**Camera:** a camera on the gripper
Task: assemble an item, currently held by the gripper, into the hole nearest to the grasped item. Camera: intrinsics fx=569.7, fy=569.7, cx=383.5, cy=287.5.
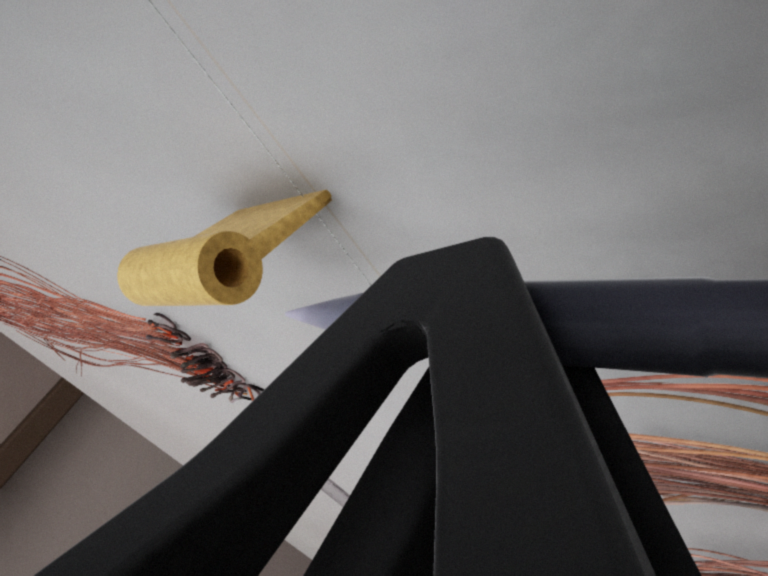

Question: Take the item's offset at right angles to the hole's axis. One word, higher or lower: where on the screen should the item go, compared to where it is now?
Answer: higher
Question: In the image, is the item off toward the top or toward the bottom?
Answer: Bottom
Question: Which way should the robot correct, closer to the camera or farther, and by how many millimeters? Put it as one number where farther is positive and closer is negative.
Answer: +9 mm
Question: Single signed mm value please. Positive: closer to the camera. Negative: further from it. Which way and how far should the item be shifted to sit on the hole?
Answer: -9
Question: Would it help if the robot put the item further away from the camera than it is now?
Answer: Yes
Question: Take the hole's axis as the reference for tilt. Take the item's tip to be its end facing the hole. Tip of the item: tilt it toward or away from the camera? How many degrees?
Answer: Away, 3°
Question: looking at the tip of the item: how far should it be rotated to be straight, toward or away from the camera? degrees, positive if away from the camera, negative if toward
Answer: +3°
